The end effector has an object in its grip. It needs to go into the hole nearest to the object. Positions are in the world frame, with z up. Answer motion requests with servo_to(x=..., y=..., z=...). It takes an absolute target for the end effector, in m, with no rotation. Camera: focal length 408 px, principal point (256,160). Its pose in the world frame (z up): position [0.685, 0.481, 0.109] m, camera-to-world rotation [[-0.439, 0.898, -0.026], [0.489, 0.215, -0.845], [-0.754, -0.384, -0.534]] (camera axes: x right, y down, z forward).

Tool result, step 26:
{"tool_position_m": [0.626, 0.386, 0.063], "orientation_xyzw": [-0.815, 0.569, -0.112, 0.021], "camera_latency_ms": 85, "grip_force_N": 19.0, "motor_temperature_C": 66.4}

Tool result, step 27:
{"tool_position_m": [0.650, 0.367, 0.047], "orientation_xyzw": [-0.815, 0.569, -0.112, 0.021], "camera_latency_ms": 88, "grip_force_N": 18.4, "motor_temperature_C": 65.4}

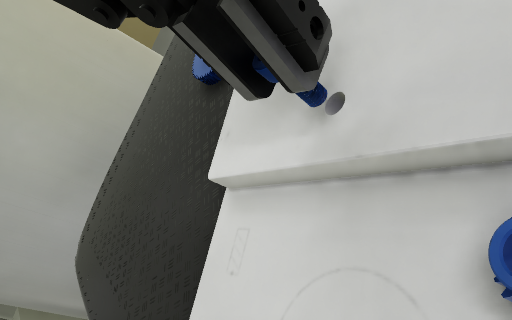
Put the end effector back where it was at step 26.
servo_to(x=0.626, y=0.386, z=0.063)
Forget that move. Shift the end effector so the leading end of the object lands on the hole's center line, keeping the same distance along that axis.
servo_to(x=0.650, y=0.371, z=0.047)
